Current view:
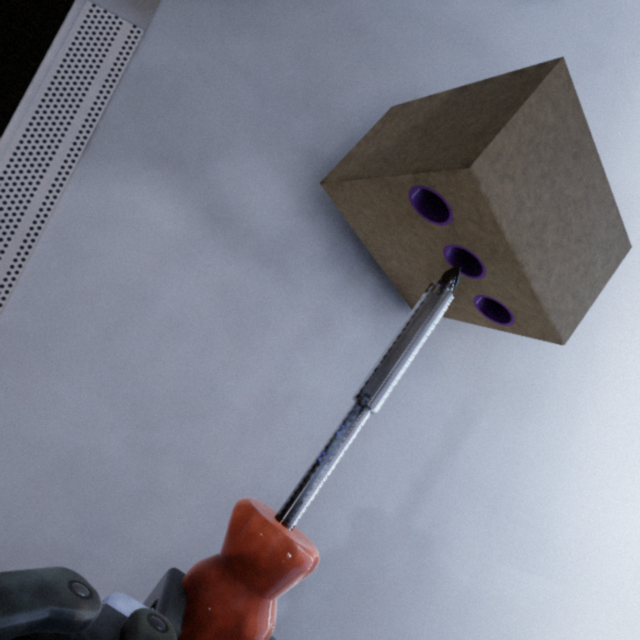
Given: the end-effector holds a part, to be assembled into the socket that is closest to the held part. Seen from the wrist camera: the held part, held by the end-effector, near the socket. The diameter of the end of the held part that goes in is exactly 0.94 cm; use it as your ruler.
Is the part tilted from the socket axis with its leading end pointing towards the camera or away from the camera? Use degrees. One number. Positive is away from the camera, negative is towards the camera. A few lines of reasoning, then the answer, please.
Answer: Leading end at (459, 265)
50 mm back along its center line: (378, 383)
If it were straight, that would be at (371, 376)
The difference has a component of 1.3 px away from the camera
At about 0.66 px/mm, that's 1.3 / 0.66 = 2.0 mm
Its rear end leans asin(2.0 / 50) = 2° that way, so its leading end points towards the camera
Final answer: -2

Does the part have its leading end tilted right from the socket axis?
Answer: No

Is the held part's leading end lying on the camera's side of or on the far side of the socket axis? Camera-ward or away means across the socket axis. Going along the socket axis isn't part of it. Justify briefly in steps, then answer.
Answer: Leading end at (459, 265), socket at (464, 262)
Gap along the axis ≈ 5.3 mm
Pushed straight in, it lands at (468, 255)
Its miss has a component of 7.9 px towards the camera
Scale that way ≈ 1.45 px/mm
Offset = 7.9 / 1.45 = 5.4 mm
Final answer: Camera's side
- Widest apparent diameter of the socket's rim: 42 px
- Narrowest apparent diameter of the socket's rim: 21 px
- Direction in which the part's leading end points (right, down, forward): [0.58, -0.79, 0.21]
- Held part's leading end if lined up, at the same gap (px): (455, 272)
